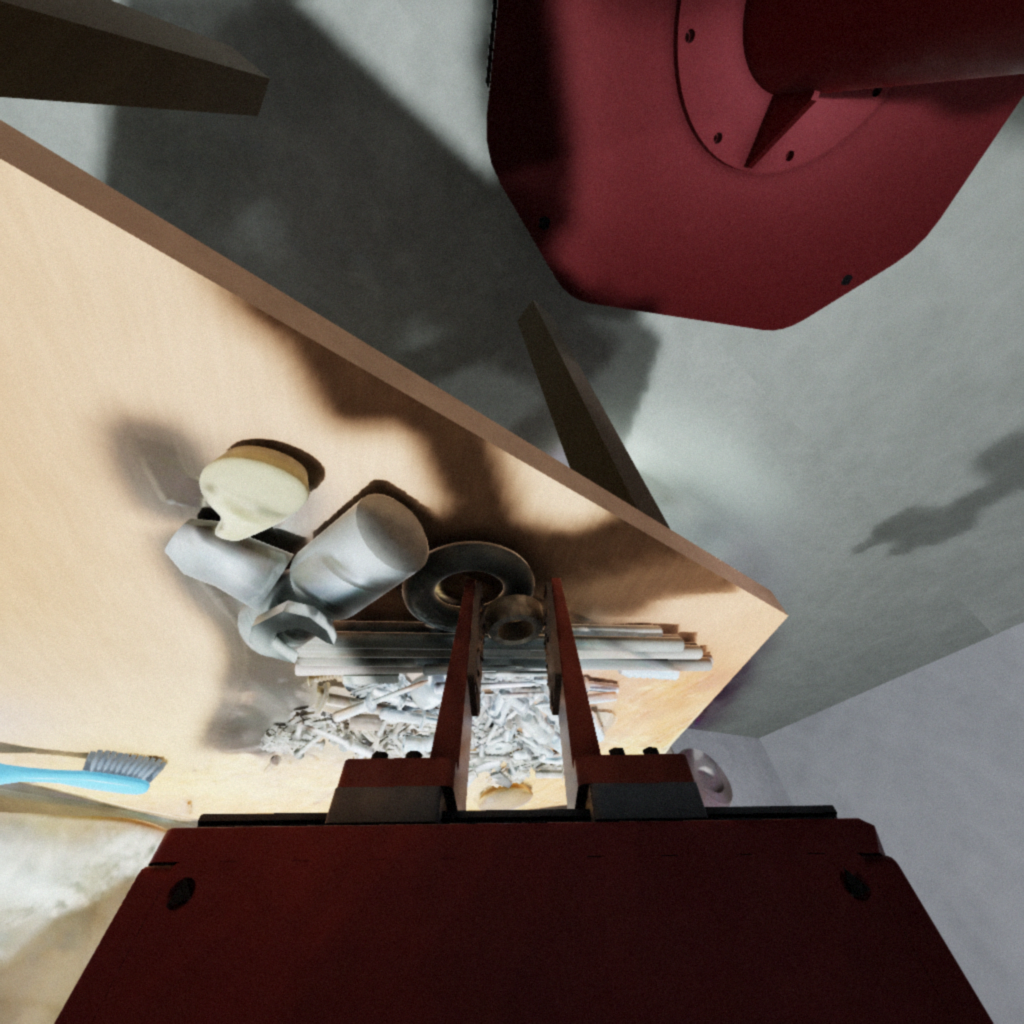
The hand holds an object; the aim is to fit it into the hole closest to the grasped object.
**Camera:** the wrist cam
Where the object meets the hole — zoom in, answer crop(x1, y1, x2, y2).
crop(360, 510, 640, 790)
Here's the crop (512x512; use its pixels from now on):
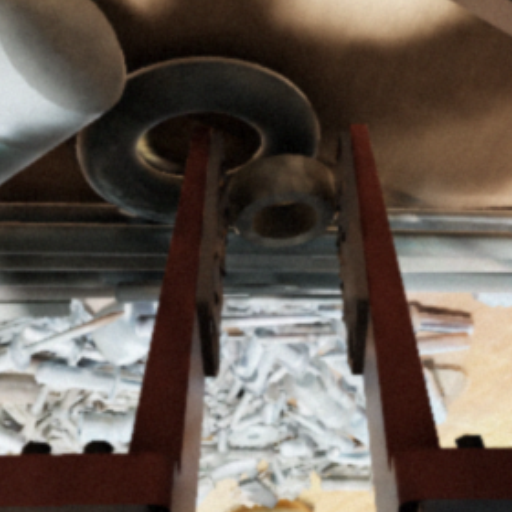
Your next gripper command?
Shift the object 16.4 mm to the left and 6.2 mm toward the viewer. Then slide it straight in.
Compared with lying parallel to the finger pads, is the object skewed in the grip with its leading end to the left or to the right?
left
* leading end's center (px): (280, 187)
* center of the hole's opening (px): (201, 164)
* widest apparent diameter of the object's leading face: 107 px
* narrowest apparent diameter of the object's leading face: 61 px
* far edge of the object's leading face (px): (281, 216)
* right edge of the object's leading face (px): (333, 181)
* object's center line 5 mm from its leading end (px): (283, 207)
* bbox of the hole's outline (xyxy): [122, 112, 279, 209]
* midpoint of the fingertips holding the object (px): (281, 169)
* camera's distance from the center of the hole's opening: 17.1 cm
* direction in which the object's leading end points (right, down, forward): [-0.11, -0.67, 0.73]
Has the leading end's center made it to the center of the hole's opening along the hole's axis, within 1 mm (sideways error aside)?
no
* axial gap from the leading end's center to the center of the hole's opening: 3.4 mm
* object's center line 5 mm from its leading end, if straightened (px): (283, 206)
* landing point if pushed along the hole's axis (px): (278, 174)
